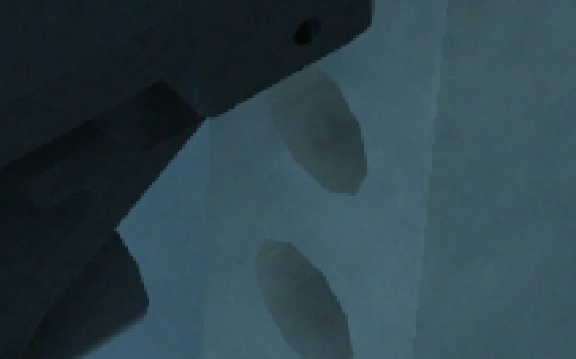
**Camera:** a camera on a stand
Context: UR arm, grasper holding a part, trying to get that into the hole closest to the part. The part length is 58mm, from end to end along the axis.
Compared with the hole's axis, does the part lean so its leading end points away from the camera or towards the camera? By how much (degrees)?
4° towards
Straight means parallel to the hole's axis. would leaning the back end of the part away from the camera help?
no
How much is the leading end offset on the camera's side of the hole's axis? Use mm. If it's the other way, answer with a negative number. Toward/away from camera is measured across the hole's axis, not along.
4.5
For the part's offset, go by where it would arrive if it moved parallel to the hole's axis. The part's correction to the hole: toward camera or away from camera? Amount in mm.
Away from camera, 4.5 mm.
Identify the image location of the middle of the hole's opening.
(315, 122)
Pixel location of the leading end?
(101, 255)
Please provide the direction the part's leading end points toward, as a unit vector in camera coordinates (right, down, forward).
[0.73, -0.50, 0.47]
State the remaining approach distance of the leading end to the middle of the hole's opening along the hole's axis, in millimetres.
31.2 mm
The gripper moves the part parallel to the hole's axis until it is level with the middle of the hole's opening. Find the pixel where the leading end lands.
(338, 124)
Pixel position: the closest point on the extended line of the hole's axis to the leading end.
(79, 252)
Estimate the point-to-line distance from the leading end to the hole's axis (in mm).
4.7
